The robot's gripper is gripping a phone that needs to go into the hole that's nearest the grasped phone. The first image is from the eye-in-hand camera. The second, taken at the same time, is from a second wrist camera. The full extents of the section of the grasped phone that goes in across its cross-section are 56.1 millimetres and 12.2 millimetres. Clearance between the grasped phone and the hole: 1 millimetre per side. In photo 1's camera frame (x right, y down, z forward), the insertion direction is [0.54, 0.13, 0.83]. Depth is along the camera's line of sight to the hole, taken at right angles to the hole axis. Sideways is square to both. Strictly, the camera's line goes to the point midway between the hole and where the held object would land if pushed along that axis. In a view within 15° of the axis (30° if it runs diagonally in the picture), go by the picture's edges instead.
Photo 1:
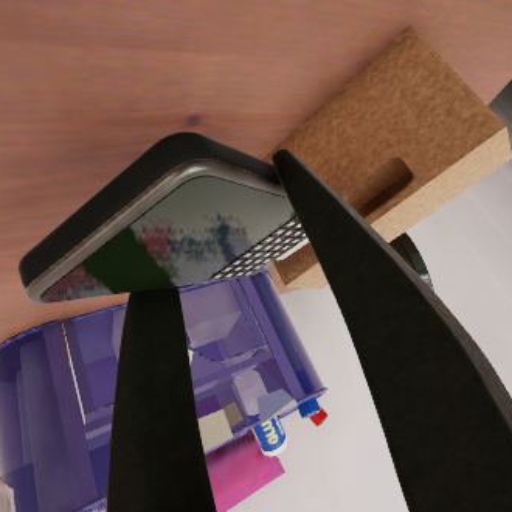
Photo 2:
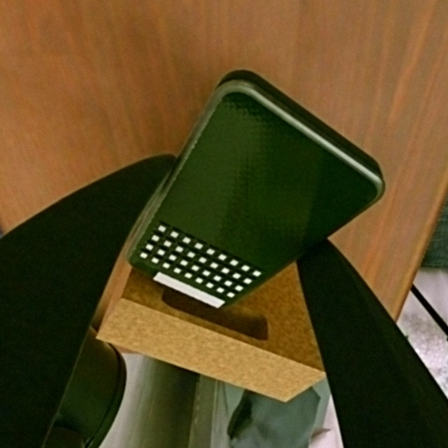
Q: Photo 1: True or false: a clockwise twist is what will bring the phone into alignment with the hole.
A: False
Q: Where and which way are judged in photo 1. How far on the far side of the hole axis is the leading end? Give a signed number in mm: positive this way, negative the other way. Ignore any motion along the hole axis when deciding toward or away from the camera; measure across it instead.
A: +16
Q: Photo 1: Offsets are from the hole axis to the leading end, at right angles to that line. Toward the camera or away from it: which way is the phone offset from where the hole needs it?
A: Away
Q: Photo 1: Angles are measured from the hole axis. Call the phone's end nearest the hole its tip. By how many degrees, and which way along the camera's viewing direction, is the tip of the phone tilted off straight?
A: 5° away from the camera
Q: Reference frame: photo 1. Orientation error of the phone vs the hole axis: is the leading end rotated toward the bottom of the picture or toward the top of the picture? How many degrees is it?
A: 5° up
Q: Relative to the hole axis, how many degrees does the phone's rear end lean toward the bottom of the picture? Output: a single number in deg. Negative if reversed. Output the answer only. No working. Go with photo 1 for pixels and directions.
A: +5
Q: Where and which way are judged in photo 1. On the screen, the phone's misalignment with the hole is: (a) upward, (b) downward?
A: (b) downward
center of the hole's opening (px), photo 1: (351, 208)
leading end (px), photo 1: (297, 235)
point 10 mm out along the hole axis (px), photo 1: (342, 204)
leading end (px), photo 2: (179, 279)
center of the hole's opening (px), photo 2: (217, 310)
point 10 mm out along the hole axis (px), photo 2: (227, 300)
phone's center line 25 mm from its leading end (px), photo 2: (200, 253)
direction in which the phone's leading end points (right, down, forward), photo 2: [-0.45, 0.66, 0.60]
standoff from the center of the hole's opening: 9 mm
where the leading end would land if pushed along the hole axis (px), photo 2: (172, 289)
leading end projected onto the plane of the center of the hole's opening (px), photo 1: (306, 238)
